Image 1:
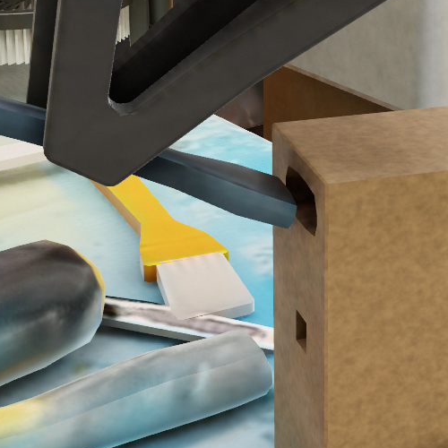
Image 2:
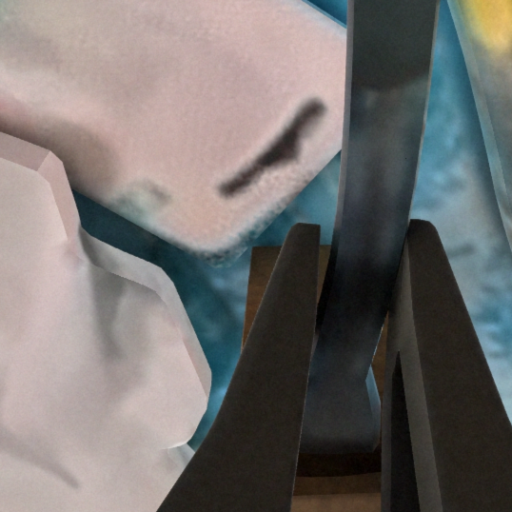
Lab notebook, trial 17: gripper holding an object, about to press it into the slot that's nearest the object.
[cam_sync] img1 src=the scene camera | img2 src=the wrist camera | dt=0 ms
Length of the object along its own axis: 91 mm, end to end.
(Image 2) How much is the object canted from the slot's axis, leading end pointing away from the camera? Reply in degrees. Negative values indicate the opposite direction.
21
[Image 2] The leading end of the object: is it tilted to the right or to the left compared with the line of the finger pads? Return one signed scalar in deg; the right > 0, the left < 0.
1
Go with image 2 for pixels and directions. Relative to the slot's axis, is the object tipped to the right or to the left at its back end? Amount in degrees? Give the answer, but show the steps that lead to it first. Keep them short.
Leading end at (324, 438)
50 mm back along its center line: (347, 221)
If it were straight, that would be at (315, 134)
The difference has a component of 28.4 px to the right
At about 8.29 px/mm, that's 28.4 / 8.29 = 3.4 mm
Its back end leans asin(3.4 / 50) = 4° that way, so its leading end points to the left
So: right, 4 deg
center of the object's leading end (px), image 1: (284, 202)
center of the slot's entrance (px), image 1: (300, 199)
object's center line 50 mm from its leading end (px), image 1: (31, 133)
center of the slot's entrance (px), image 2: (327, 455)
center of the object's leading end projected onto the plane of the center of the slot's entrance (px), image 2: (324, 455)
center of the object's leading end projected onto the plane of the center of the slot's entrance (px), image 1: (301, 200)
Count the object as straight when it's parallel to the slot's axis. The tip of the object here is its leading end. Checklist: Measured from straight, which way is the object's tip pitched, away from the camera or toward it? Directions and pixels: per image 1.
The tip is pitched 4° away from the camera.
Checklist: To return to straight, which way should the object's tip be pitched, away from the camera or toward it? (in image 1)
The tip should be pitched 4° toward the camera.
